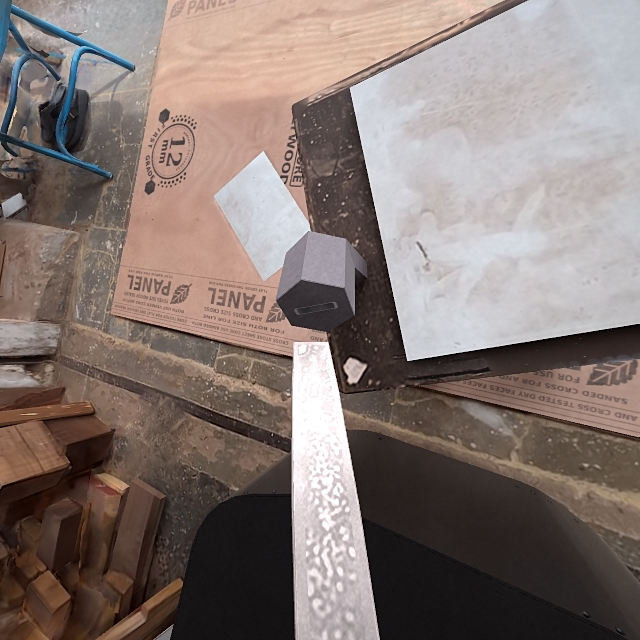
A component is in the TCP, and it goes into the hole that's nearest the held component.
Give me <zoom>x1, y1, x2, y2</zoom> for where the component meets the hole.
<zoom>140, 230, 410, 500</zoom>
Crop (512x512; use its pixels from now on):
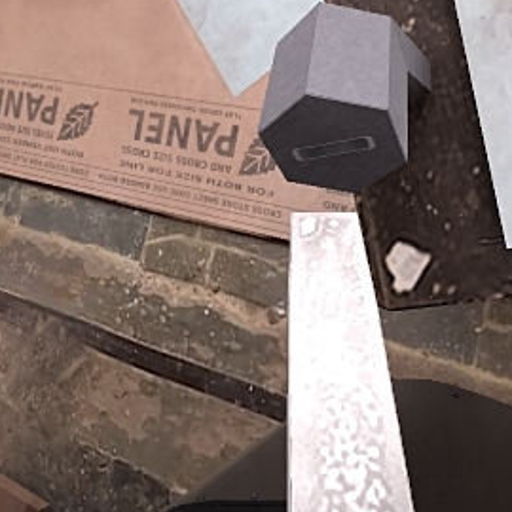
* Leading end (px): (324, 215)
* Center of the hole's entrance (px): (333, 148)
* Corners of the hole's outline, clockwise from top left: (296, 149), (365, 137), (370, 147), (302, 159)
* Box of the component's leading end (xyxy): [289, 212, 358, 217]
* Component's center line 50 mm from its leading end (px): (340, 389)
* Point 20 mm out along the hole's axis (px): (328, 196)
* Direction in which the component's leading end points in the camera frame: [-0.10, -0.79, 0.61]
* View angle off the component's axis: 57°
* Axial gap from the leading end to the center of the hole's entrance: 31.8 mm
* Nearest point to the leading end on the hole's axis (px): (324, 227)
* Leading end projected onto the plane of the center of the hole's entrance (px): (332, 135)
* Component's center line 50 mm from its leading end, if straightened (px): (305, 387)
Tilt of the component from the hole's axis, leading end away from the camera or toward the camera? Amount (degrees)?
Toward, 1°
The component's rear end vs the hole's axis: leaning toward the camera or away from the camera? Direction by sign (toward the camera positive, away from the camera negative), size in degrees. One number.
-1
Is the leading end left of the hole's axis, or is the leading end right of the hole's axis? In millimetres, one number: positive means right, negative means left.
-0.6
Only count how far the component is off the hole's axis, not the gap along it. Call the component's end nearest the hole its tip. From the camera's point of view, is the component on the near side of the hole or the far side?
The near side.
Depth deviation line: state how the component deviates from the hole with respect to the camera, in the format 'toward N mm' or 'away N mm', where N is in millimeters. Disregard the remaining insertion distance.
toward 6.5 mm
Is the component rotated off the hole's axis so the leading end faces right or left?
Left
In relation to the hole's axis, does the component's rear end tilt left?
No
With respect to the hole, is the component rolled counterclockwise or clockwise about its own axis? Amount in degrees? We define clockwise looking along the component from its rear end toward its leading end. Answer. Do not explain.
Clockwise, 27°
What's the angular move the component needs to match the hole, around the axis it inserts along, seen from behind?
27 degrees counterclockwise
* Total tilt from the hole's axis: 10°
